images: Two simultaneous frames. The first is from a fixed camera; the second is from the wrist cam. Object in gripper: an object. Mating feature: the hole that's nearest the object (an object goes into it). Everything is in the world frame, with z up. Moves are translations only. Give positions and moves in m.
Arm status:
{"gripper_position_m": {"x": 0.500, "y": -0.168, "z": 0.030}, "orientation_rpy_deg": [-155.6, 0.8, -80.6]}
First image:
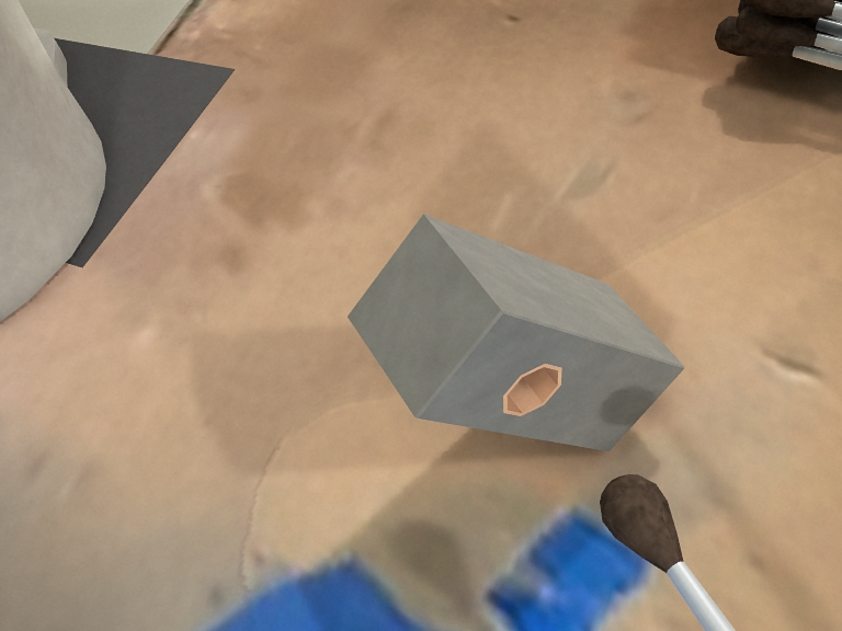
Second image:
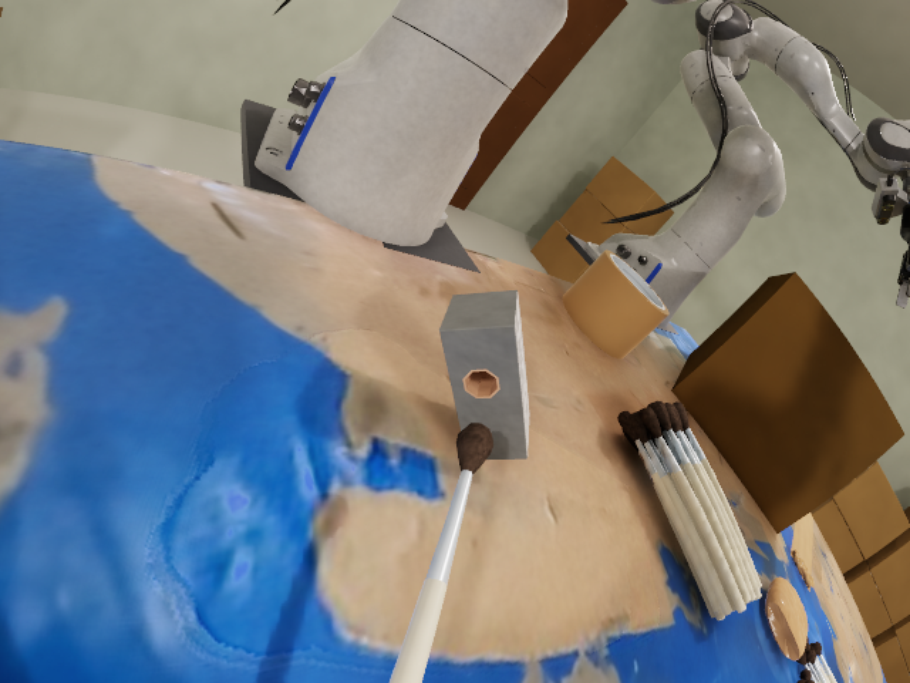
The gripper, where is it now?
{"x": 0.500, "y": -0.168, "z": 0.030}

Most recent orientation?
[-155.6, 0.8, -80.6]
